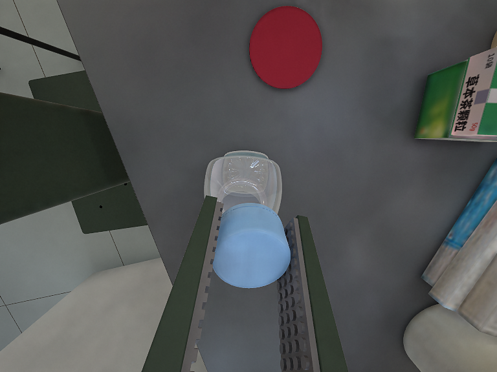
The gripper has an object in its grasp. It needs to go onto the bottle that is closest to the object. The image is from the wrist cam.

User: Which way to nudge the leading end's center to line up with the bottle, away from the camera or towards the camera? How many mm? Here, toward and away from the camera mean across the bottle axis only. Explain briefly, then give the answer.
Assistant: Leading end at [248, 231], bottle at [241, 203]
Gap along the axis ≈ 38.0 mm
Pushed straight on, it lands at [249, 205]
Its miss has a component of 2.1 px away from the camera
Scale that way ≈ 1.46 px/mm
Offset = 2.1 / 1.46 = 1.4 mm
So: towards, 1.4 mm
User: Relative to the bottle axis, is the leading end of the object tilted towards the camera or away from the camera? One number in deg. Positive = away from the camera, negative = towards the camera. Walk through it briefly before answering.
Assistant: If it were straight, the object would be seen about 25° from end-on
It's seen about 38° from end-on
Its rear end leans 38 - 25 = 13° away from the camera, so its leading end points towards the camera
So: -13
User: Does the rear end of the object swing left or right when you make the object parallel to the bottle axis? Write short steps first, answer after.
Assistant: Leading end at [248, 231]
10 mm back along its center line: [250, 246]
If it were straight, that would be at [248, 241]
The difference has a component of 1.7 px right
At about 2.38 px/mm, that's 1.7 / 2.38 = 0.7 mm
Its rear end leans asin(0.7 / 10) = 4° that way, so its leading end points left
So: left
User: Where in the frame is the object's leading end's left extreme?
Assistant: [215, 230]
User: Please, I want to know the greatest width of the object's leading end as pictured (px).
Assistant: 67 px
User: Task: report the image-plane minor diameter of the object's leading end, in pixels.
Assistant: 54 px
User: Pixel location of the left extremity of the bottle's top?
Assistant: [215, 201]
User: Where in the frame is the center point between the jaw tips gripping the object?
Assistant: [251, 226]
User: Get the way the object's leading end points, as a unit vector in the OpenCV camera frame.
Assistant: [-0.05, -0.43, 0.90]
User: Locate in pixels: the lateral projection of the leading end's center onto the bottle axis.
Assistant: [238, 227]
